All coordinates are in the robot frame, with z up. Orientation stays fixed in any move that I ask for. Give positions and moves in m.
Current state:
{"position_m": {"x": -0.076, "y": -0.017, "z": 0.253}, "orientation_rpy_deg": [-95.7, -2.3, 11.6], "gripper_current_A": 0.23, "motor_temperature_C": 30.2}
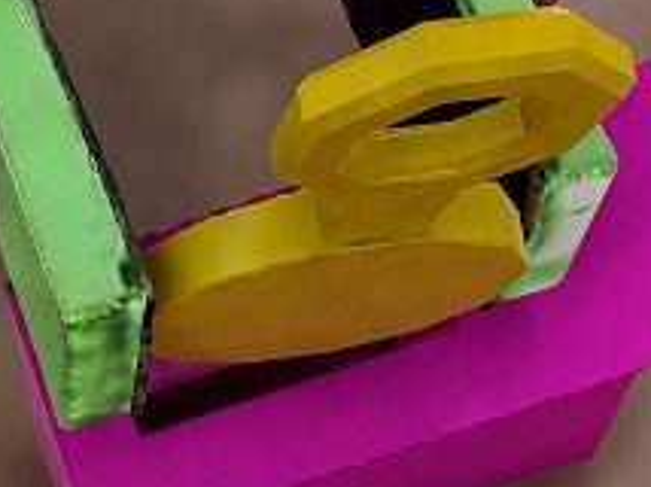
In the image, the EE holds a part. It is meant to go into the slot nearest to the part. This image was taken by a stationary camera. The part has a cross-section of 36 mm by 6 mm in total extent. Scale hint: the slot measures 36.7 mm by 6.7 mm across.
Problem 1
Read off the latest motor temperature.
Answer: 30.2 C
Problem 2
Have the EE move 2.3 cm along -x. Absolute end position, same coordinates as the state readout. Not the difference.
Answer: {"x": -0.099, "y": -0.017, "z": 0.253}
